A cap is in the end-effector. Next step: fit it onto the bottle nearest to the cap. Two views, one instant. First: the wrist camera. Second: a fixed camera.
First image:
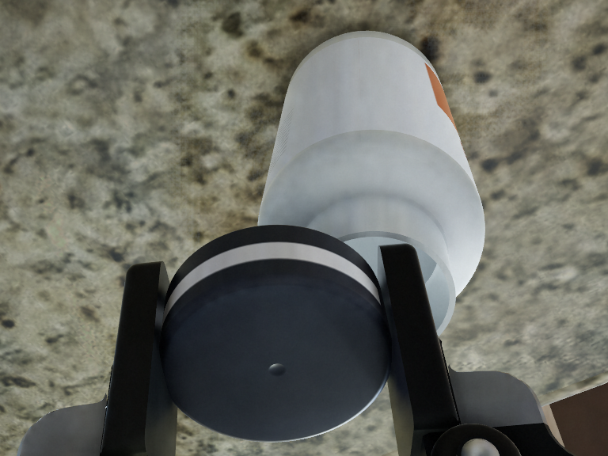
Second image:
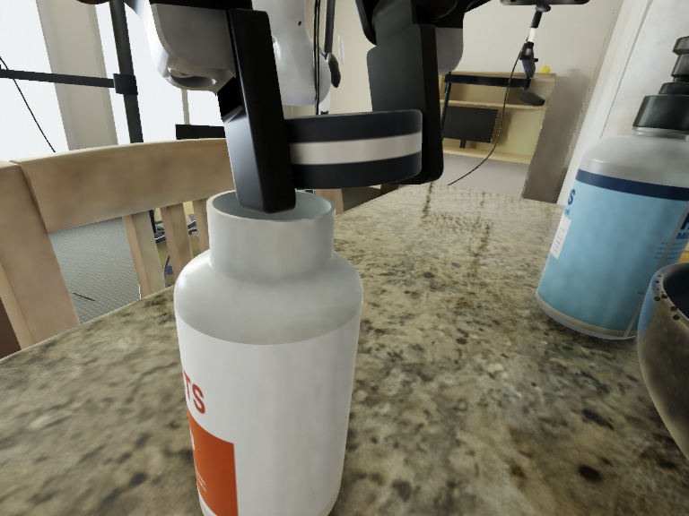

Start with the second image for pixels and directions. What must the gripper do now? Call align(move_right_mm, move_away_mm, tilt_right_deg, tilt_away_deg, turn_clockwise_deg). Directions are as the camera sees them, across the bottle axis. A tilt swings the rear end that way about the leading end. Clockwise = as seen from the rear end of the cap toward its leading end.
align(-17.7, -5.4, 8, -1, 0)
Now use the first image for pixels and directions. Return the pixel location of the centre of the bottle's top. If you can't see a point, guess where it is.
(372, 300)
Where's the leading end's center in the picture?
(274, 311)
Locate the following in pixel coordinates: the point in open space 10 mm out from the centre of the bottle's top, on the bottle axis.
(374, 334)
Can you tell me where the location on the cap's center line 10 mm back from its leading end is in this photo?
(276, 350)
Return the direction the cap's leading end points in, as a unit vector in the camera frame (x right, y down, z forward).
[-0.06, -0.58, 0.82]
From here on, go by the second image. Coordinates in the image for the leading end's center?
(343, 173)
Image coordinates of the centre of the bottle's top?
(273, 202)
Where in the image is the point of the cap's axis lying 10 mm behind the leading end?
(341, 133)
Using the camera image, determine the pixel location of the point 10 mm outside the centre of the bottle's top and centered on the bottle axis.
(273, 162)
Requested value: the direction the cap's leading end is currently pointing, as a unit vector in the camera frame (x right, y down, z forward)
[0.06, 0.92, 0.39]
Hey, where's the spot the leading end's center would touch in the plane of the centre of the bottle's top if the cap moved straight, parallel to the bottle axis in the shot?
(341, 201)
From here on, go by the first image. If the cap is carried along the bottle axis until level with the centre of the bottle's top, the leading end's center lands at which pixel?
(278, 287)
